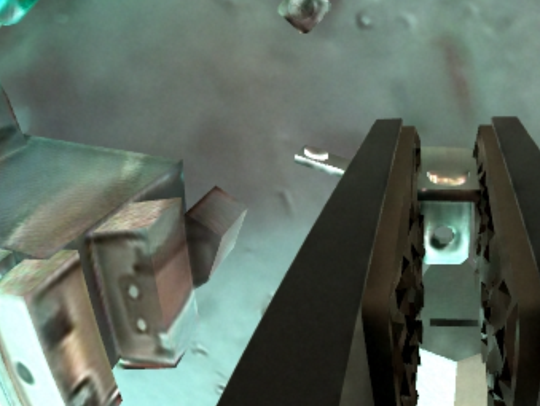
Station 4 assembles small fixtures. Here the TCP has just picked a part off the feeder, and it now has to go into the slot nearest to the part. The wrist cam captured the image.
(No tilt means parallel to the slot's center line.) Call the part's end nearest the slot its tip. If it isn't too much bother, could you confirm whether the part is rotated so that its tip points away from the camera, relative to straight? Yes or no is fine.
Yes

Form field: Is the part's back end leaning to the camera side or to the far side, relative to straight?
The back end leans 8° to the camera side.

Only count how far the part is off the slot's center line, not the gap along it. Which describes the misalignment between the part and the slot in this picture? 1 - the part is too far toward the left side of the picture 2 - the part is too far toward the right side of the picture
1

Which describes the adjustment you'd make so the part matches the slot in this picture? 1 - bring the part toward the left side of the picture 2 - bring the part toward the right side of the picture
2

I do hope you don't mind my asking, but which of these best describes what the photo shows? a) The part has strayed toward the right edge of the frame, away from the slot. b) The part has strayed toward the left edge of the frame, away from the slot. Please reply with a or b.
b
